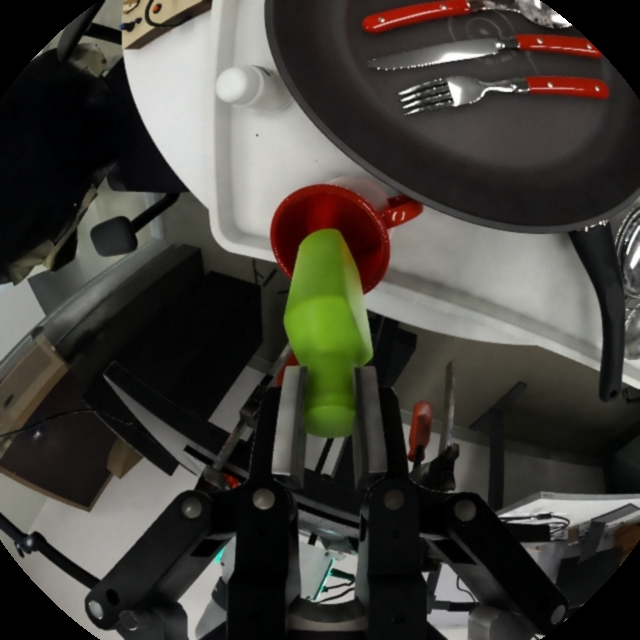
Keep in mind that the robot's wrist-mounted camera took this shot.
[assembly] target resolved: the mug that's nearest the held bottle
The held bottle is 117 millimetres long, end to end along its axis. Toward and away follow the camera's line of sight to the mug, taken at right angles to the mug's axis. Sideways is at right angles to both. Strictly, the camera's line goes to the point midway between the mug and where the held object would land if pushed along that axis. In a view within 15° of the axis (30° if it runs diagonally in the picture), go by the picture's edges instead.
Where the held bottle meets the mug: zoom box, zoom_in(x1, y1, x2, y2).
zoom_in(80, 110, 460, 490)
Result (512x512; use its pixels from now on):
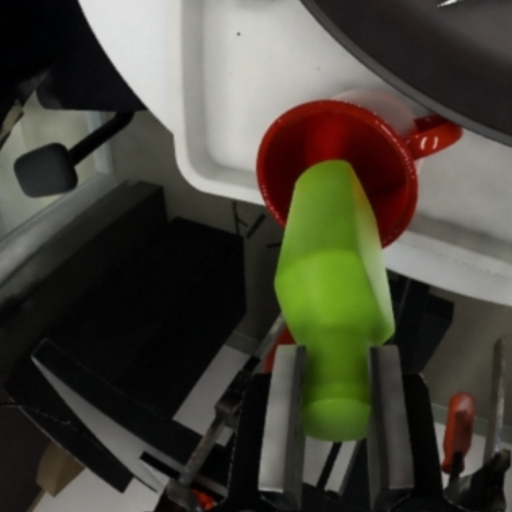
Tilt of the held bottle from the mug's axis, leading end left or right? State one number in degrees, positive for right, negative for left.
-14.5
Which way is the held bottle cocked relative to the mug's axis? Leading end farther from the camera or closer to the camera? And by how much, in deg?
12.0° farther
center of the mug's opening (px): (330, 186)
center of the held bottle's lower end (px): (337, 201)
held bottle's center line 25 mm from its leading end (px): (337, 226)
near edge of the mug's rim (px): (376, 128)
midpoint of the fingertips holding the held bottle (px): (338, 364)
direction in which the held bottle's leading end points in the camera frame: [0.03, -0.62, 0.78]
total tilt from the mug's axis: 18.8°
